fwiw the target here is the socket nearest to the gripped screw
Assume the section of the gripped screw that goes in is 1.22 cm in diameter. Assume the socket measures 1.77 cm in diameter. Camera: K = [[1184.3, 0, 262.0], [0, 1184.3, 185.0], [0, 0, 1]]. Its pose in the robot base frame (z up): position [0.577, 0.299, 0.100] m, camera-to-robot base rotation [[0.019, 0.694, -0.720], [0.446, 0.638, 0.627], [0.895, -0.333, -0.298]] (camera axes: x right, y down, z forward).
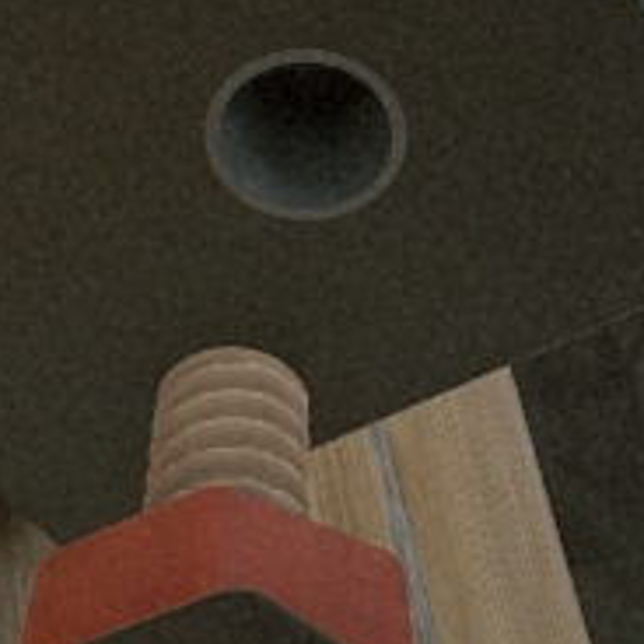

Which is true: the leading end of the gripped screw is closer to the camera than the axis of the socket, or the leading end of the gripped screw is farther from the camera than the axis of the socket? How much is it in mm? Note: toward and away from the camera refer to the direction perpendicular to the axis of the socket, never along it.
Farther, 4 mm

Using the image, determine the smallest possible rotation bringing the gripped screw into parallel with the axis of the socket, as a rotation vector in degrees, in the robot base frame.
[1, 4, 1]

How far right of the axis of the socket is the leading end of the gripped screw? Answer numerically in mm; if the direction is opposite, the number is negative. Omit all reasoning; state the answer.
-5

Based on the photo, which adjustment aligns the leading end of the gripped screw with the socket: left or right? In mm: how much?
Right, 5 mm

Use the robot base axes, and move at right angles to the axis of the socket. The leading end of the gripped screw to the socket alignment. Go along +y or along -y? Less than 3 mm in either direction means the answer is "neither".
neither

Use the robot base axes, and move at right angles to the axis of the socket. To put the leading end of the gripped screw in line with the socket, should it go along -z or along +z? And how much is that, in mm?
+z, 6 mm

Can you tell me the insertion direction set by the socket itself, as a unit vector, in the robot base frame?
[-0.98, 0.17, 0.00]

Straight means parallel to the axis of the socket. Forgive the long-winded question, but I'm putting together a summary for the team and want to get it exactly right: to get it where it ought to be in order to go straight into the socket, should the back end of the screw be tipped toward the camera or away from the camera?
Away

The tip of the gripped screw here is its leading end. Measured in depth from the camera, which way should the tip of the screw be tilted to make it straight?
Toward the camera
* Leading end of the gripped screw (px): (232, 398)
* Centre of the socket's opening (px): (305, 138)
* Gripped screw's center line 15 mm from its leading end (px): (225, 543)
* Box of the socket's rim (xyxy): [218, 62, 392, 208]
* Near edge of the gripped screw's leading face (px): (236, 339)
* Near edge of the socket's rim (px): (312, 62)

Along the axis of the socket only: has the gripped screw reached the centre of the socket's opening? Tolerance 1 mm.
No
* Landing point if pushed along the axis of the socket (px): (257, 167)
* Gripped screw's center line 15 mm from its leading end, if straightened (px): (215, 551)
